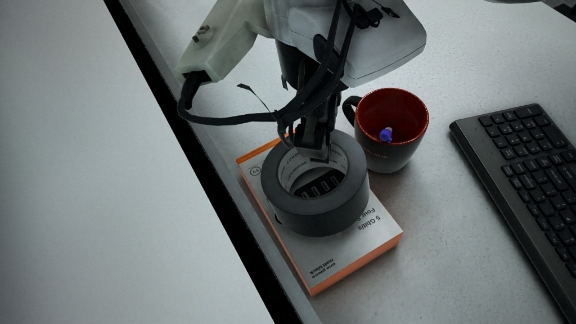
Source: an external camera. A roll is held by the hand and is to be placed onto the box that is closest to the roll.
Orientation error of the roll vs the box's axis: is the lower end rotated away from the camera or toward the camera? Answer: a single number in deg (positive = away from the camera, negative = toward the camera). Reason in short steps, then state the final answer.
Lower end at (319, 192)
50 mm back along its center line: (312, 167)
If it were straight, that would be at (318, 172)
The difference has a component of 5.2 px away from the camera
At about 0.81 px/mm, that's 5.2 / 0.81 = 6.4 mm
Its tail end leans asin(6.4 / 50) = 7° that way, so its lower end points toward the camera
So: -7
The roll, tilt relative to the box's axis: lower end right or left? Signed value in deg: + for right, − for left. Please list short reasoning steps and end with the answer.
Lower end at (319, 192)
50 mm back along its center line: (312, 167)
If it were straight, that would be at (318, 172)
The difference has a component of 6.5 px left
At about 0.93 px/mm, that's 6.5 / 0.93 = 7.0 mm
Its tail end leans asin(7.0 / 50) = 8° that way, so its lower end points right
So: 8
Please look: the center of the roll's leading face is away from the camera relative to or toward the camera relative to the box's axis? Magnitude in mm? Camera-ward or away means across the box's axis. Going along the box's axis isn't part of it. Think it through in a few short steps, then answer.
Lower end at (319, 192), box at (313, 192)
Gap along the axis ≈ 14.7 mm
Pushed straight on, it lands at (320, 197)
Its miss has a component of 5.3 px toward the camera
Scale that way ≈ 0.74 px/mm
Offset = 5.3 / 0.74 = 7.2 mm
So: toward, 7.2 mm
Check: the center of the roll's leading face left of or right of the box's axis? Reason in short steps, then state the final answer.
Lower end at (319, 192), box at (313, 192)
Gap along the axis ≈ 14.7 mm
Pushed straight on, it lands at (320, 197)
Its miss has a component of 6.6 px right
Scale that way ≈ 0.82 px/mm
Offset = 6.6 / 0.82 = 8.0 mm
So: right
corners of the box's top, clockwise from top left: (234, 159), (315, 117), (404, 231), (309, 289)
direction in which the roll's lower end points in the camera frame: [0.23, 0.60, 0.77]
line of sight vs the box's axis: 26°
